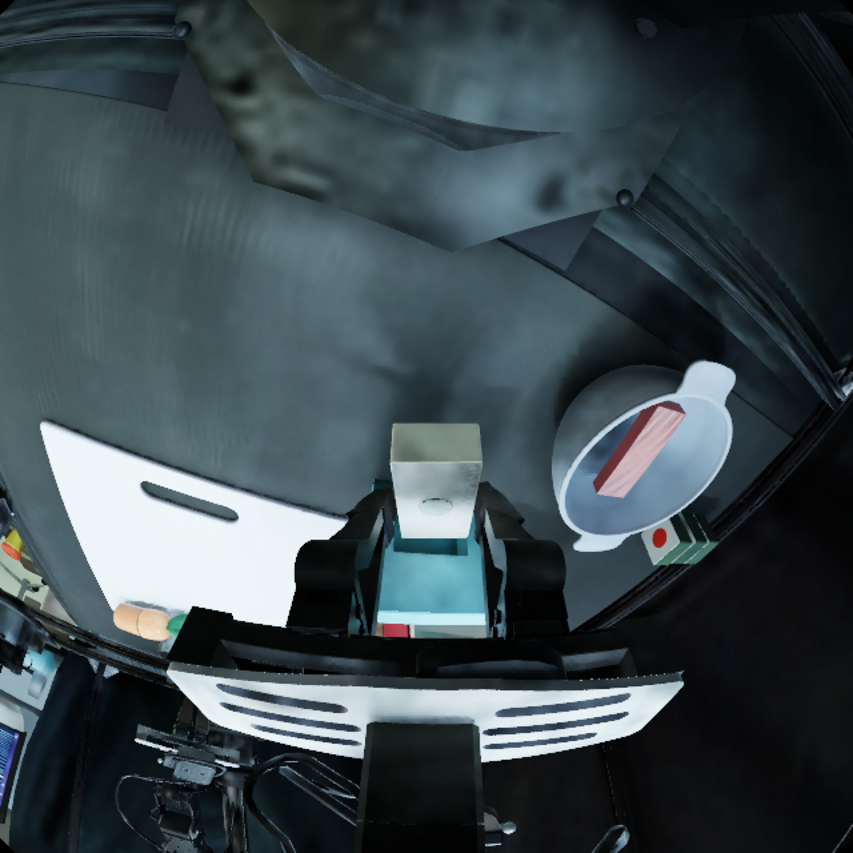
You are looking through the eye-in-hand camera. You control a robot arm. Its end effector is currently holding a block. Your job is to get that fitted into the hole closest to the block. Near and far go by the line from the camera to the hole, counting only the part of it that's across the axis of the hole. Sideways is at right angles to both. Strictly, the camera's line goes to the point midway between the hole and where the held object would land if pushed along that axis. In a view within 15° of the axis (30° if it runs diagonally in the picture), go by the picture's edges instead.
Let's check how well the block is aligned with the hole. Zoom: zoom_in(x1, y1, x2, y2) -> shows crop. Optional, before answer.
zoom_in(350, 420, 530, 600)
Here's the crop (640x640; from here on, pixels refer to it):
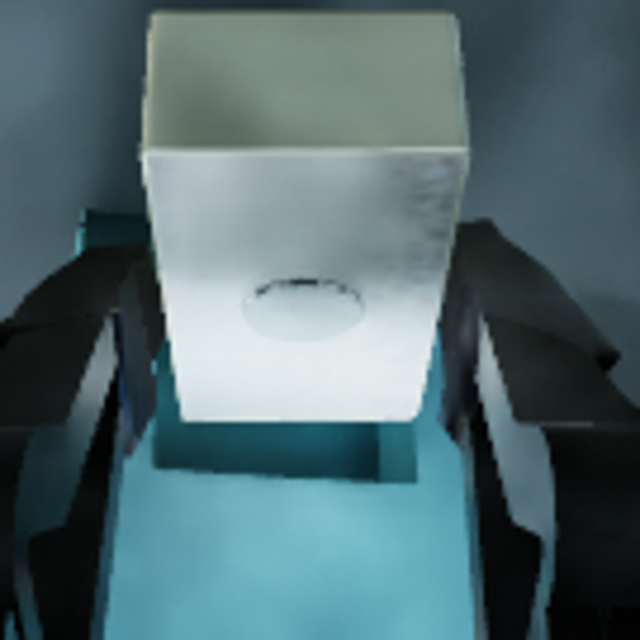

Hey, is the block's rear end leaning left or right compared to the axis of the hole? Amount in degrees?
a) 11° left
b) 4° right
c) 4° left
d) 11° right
a

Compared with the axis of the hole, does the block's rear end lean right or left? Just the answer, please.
Left

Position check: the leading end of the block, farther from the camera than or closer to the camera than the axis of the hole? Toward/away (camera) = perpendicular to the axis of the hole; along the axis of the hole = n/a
Farther
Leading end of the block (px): (298, 361)
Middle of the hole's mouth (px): (286, 398)
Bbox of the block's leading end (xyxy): [181, 300, 416, 422]
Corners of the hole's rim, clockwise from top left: (156, 312), (407, 332), (418, 484), (152, 469)
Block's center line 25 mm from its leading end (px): (301, 277)
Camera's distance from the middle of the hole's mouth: 22.7 cm
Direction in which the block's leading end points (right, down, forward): [0.00, 0.65, 0.76]
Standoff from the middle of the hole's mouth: 0.67 cm
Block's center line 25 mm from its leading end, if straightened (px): (339, 282)
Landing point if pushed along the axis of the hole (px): (289, 379)
